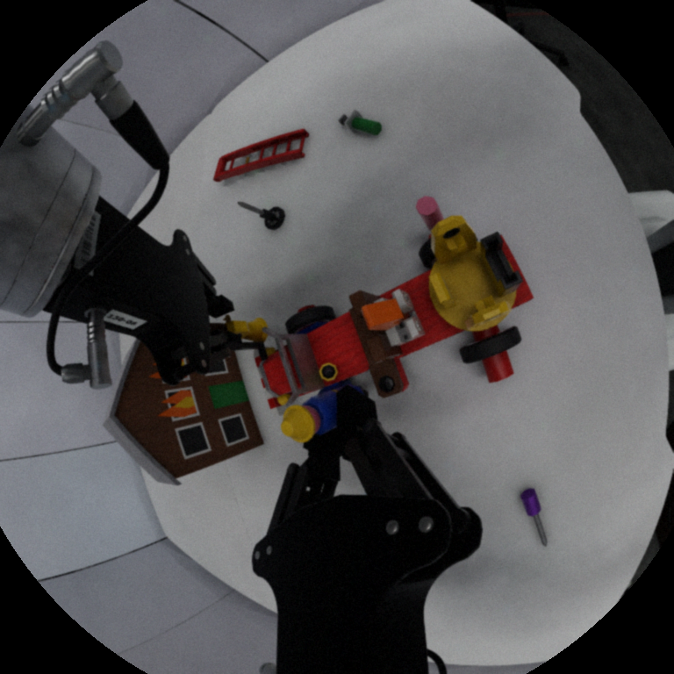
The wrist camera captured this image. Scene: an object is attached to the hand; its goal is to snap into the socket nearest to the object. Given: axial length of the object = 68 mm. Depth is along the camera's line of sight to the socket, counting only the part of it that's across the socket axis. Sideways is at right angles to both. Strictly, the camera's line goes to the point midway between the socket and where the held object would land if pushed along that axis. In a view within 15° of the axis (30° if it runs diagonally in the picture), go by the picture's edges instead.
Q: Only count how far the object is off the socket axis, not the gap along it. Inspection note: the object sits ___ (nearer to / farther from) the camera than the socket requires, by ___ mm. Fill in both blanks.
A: Nearer to, 2 mm

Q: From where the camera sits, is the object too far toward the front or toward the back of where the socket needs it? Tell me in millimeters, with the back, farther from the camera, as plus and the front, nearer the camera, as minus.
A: -2 mm

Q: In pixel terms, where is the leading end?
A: (365, 393)

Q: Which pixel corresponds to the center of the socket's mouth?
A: (386, 384)

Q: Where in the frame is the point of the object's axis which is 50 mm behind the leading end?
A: (314, 416)

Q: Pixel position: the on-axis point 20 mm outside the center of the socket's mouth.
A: (376, 389)

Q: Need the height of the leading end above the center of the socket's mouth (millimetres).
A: 40 mm

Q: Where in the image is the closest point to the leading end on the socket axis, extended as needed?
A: (363, 396)

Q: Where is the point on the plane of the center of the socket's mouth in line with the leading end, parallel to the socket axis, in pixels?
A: (388, 382)
